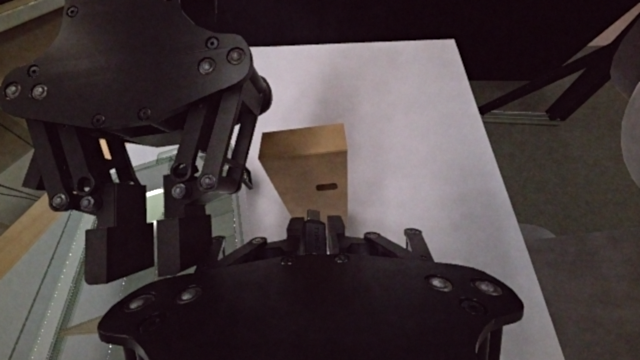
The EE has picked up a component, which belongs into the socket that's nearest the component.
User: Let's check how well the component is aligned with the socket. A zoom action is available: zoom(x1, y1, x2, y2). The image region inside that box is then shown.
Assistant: zoom(240, 170, 350, 280)
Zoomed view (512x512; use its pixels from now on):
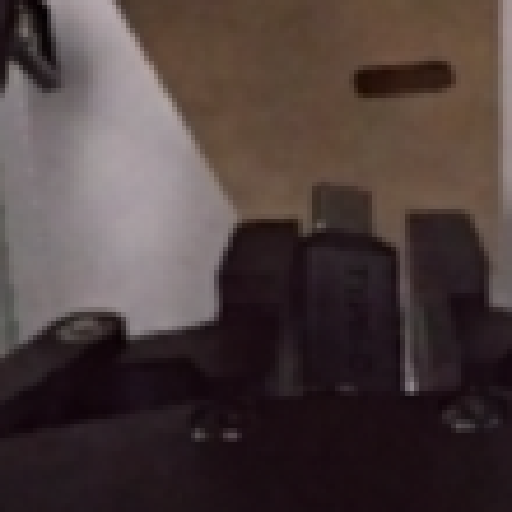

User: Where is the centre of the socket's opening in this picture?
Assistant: (403, 80)

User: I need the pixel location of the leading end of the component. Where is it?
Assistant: (342, 189)

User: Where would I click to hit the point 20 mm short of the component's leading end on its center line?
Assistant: (346, 345)

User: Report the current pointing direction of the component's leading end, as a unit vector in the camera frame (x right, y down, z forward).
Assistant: [-0.04, -0.83, 0.56]

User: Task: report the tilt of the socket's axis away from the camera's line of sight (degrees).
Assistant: 58 degrees

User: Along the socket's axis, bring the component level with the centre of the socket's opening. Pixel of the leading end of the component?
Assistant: (339, 69)

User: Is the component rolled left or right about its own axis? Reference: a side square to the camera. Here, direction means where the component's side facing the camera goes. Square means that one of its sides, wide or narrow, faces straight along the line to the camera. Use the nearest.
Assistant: Right

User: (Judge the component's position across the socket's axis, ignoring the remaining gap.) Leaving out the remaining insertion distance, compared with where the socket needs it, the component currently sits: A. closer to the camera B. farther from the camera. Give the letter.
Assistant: A

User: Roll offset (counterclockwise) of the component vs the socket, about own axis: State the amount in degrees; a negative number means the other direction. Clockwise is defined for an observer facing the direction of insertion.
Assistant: -32

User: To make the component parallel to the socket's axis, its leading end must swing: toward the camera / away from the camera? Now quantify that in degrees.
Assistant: 0 degrees

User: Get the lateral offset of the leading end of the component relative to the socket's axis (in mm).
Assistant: 9.7 mm
